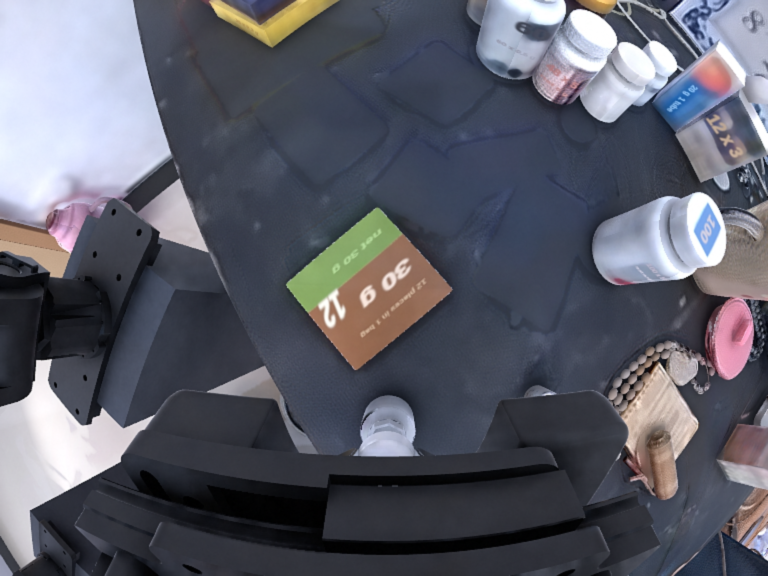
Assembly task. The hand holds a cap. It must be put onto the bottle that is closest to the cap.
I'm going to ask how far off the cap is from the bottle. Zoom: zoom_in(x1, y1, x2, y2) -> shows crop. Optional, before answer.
zoom_in(330, 400, 450, 520)
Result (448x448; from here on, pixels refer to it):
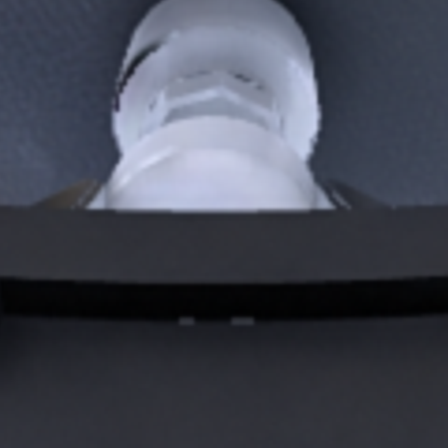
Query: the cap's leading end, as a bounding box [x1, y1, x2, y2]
[107, 112, 317, 295]
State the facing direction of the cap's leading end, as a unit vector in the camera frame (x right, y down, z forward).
[0.01, 0.03, 1.00]
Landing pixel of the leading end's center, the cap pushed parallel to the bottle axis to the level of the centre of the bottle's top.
(214, 145)
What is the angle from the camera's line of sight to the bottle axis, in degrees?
23°
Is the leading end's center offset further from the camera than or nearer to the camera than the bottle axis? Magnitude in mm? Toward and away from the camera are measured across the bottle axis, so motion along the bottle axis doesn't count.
nearer, 2 mm
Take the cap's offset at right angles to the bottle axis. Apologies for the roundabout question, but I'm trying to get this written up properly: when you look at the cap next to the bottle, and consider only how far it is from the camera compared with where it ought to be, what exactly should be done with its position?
Move it farther from the camera
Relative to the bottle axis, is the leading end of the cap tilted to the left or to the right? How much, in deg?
left, 1°
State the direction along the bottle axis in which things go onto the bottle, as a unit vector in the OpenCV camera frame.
[0.02, 0.05, 1.00]
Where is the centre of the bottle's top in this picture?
(213, 156)
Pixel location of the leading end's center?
(212, 207)
